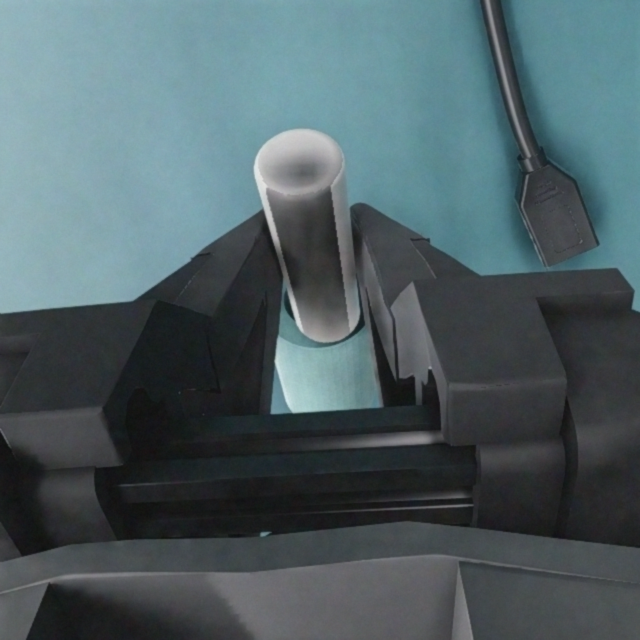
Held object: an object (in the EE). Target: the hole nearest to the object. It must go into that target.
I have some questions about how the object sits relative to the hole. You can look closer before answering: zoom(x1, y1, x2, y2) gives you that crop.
zoom(210, 100, 490, 380)
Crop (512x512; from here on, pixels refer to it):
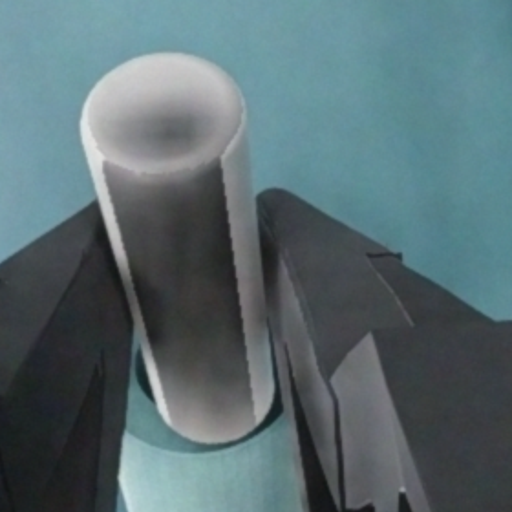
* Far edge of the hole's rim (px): (191, 310)
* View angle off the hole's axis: 32.8°
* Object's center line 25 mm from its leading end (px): (198, 297)
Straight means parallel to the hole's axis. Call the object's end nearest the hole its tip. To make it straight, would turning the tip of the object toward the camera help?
Yes
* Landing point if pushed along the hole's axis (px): (216, 400)
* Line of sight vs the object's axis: 28.3°
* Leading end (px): (215, 395)
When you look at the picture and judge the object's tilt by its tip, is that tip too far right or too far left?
The tip is too far right.
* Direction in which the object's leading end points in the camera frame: [0.09, 0.46, 0.88]
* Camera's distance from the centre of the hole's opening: 17.5 cm
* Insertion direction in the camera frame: [0.07, 0.51, 0.86]
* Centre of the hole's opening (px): (197, 362)
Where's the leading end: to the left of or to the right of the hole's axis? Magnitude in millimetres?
1.9 mm right
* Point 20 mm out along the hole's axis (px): (186, 277)
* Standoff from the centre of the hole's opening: 1.3 mm
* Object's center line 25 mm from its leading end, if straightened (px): (203, 288)
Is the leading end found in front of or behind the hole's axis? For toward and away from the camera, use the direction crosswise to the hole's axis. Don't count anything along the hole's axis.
In front
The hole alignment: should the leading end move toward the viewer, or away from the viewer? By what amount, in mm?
6.6 mm away
